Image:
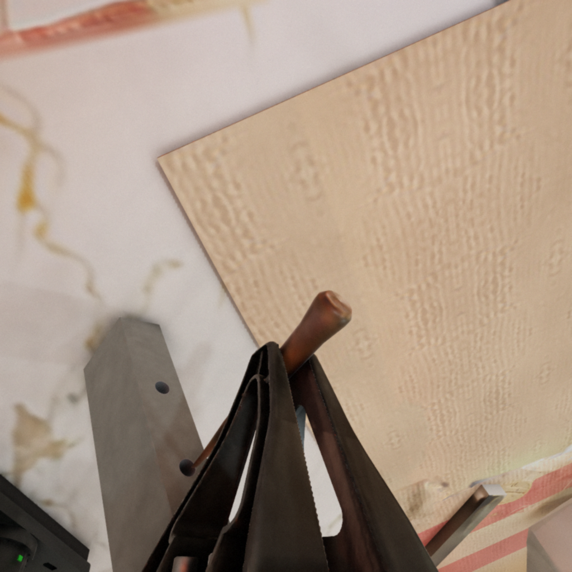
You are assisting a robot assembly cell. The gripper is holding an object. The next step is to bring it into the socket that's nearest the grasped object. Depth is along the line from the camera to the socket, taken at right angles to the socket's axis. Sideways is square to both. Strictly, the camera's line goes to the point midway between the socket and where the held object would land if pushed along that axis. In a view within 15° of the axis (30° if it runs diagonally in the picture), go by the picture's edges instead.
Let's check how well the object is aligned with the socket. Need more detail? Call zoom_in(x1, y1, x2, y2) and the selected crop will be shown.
zoom_in(150, 410, 250, 510)
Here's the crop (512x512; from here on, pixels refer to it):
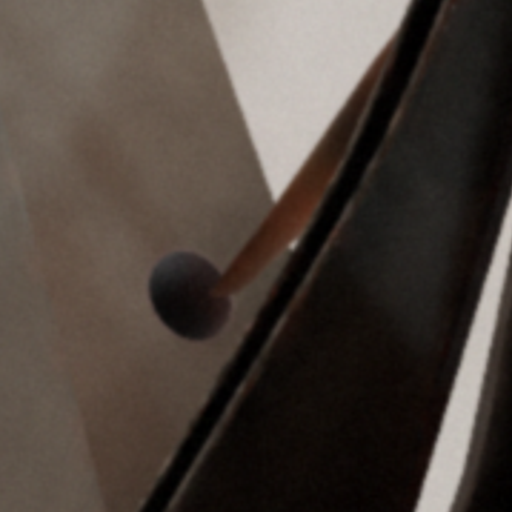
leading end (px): (225, 292)
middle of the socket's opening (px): (190, 294)
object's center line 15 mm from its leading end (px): (301, 206)
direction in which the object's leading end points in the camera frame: [-0.56, 0.72, 0.41]
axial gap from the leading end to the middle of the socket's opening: 3.3 mm
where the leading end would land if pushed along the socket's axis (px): (205, 314)
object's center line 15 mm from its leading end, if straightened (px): (317, 193)

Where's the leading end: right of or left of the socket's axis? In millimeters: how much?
right, 2.2 mm

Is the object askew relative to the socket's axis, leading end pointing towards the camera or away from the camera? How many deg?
away, 9°

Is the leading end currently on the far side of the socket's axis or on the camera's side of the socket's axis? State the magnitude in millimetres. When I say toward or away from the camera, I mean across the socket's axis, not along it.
camera's side, 0.2 mm
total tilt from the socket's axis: 9°
